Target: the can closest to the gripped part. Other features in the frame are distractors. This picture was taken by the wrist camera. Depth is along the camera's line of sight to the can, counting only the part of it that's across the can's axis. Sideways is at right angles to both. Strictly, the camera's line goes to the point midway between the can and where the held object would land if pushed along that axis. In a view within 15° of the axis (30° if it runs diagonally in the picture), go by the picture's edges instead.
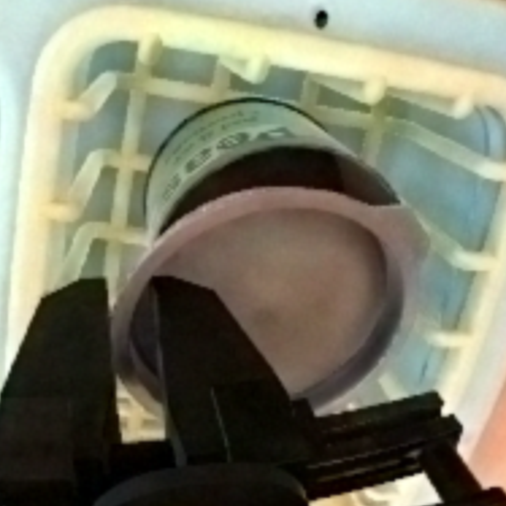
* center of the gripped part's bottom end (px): [261, 305]
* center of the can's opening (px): [285, 273]
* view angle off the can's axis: 29°
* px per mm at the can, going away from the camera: 3.7
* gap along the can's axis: 10.4 mm
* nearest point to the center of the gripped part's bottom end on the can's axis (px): [296, 293]
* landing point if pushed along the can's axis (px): [253, 284]
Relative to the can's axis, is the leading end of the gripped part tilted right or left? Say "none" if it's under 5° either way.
none
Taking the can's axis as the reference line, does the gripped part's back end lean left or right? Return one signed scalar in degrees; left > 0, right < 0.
0
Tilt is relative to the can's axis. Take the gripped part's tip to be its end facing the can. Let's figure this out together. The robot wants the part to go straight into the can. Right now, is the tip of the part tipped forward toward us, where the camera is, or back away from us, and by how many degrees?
Forward toward us, 8 degrees.
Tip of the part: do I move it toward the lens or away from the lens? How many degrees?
Away from the lens, 8°
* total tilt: 8°
